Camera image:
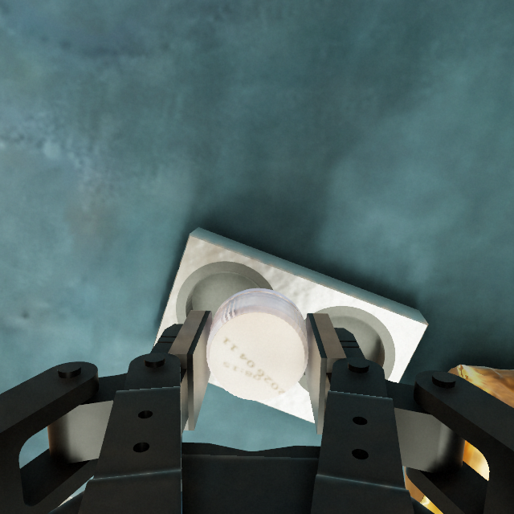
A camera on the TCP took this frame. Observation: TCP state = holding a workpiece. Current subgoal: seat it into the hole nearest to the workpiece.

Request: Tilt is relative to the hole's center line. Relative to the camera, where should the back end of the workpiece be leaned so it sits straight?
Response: Away from the camera
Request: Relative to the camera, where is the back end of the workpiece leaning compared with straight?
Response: Toward the camera
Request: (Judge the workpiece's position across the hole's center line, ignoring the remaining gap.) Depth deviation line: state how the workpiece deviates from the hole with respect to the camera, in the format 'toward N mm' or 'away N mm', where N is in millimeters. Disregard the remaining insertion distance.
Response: toward 6.2 mm
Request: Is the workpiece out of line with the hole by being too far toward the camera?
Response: Yes
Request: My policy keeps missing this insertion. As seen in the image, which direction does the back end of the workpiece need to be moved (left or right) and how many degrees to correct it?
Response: Left, 4 degrees
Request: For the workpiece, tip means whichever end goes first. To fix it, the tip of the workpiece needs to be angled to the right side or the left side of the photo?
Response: It needs to be angled to the right side.
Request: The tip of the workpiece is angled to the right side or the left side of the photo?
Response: It is angled to the left side.
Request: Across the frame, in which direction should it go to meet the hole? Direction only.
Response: left
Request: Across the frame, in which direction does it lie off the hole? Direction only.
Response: right
